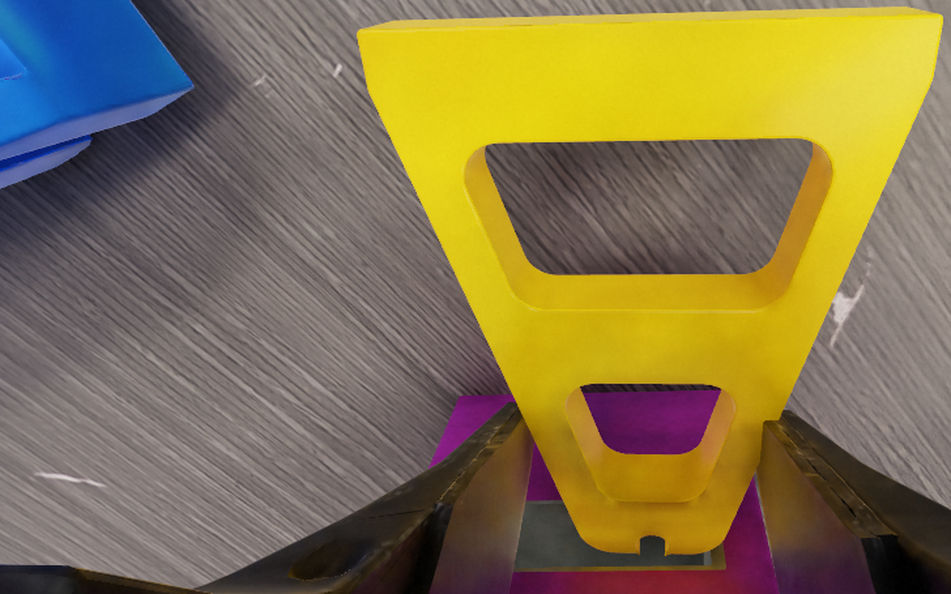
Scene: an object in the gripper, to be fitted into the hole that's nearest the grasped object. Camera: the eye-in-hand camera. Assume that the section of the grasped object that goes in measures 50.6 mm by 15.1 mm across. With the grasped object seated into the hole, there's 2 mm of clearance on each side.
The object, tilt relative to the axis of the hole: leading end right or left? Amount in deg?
Left, 1°
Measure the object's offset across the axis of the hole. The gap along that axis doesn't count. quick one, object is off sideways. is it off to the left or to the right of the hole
to the right
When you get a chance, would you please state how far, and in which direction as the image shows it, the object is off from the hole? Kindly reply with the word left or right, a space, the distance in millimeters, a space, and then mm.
right 13.0 mm
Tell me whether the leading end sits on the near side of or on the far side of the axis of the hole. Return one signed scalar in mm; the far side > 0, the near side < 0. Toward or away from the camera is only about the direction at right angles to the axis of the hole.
-1.6
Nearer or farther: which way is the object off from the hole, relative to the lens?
Nearer
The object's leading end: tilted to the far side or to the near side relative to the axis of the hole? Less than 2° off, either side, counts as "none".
none
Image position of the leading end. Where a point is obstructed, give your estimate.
(652, 529)
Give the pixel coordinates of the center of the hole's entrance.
(602, 533)
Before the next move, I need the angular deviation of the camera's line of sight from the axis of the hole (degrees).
40°
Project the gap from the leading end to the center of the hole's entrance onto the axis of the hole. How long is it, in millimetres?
1.8 mm
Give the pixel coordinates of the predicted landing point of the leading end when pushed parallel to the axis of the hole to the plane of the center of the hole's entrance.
(652, 534)
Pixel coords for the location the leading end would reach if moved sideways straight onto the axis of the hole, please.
(601, 528)
